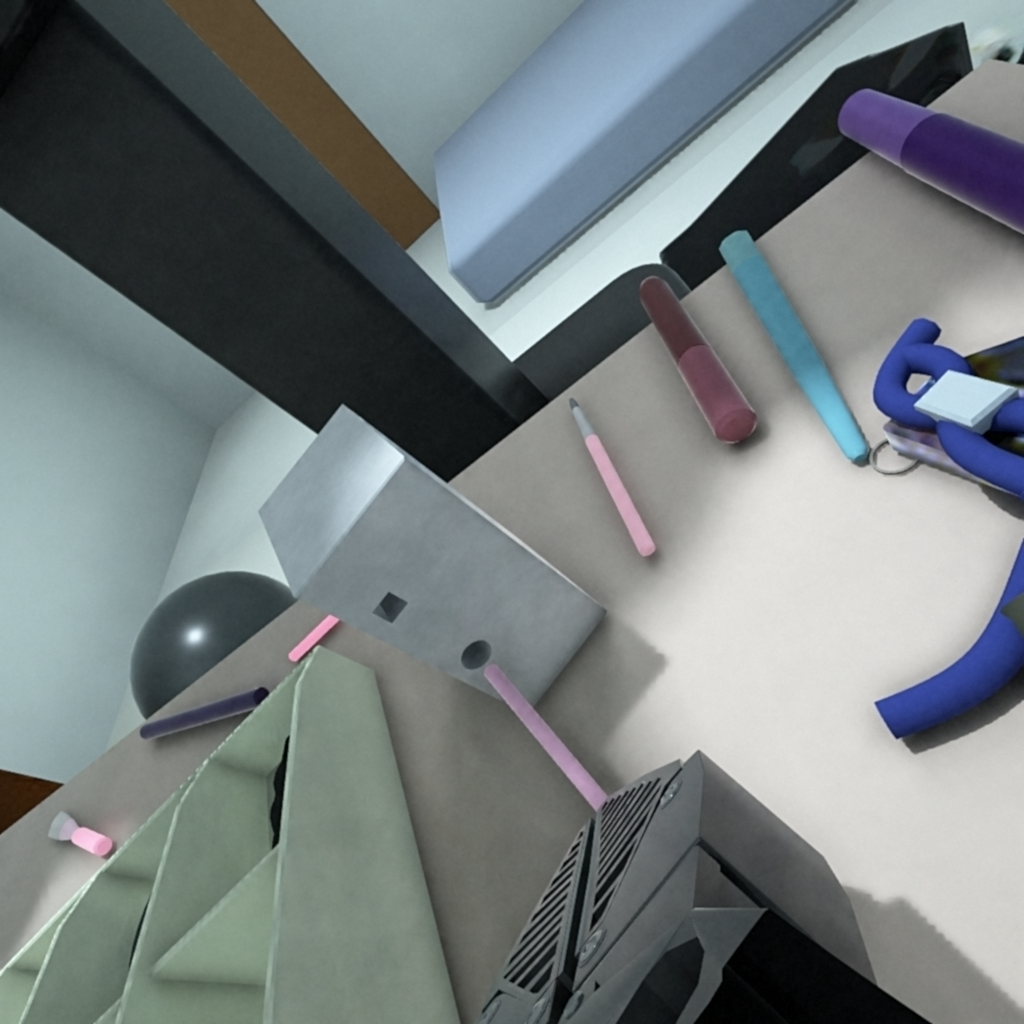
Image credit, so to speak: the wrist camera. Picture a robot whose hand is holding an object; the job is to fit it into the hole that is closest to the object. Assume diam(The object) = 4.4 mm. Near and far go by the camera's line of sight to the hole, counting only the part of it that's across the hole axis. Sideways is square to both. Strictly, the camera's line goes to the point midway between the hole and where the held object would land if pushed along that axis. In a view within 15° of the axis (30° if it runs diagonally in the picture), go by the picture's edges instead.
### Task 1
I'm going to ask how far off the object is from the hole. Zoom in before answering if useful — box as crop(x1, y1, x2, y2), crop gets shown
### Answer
crop(440, 590, 590, 740)
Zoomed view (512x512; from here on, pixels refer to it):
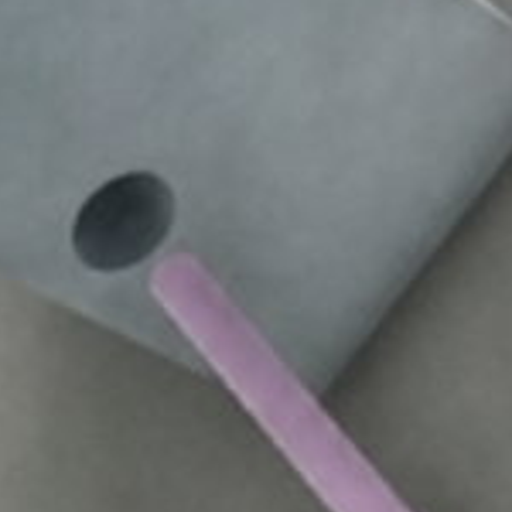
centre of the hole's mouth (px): (124, 221)
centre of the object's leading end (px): (166, 266)
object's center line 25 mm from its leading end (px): (349, 486)
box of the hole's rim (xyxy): [72, 171, 175, 271]
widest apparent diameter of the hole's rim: 117 px
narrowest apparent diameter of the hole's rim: 84 px
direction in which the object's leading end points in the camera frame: [-0.60, -0.54, 0.59]
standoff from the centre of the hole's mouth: 6.8 mm
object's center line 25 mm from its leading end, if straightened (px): (313, 451)
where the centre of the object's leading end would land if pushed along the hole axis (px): (131, 223)
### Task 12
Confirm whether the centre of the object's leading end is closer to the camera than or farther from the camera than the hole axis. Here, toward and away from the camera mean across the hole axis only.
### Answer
farther
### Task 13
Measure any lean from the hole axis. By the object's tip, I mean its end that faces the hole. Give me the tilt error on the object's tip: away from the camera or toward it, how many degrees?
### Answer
Toward the camera, 17°
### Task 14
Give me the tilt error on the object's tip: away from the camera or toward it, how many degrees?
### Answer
Toward the camera, 17°
